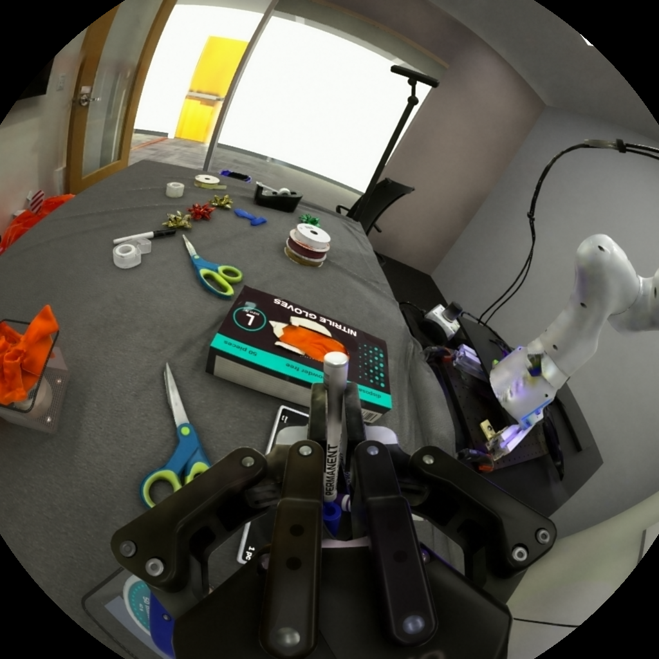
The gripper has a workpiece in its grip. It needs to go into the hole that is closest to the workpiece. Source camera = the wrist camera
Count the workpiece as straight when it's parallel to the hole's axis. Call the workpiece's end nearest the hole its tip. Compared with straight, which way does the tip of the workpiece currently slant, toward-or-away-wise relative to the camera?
Away from the camera
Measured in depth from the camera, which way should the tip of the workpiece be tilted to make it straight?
Toward the camera
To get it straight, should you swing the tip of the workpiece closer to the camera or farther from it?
closer
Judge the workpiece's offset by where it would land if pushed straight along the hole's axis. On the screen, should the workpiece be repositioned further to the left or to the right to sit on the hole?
It should be repositioned further to the right.
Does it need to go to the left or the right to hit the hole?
right
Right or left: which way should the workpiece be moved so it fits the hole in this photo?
right
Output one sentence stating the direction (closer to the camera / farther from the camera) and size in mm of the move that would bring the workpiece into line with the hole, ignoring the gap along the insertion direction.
Move it 2.1 mm farther from the camera.
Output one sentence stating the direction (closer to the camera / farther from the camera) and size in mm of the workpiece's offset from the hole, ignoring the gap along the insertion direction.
The workpiece is 2.1 mm closer to the camera.
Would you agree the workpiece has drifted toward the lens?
Yes
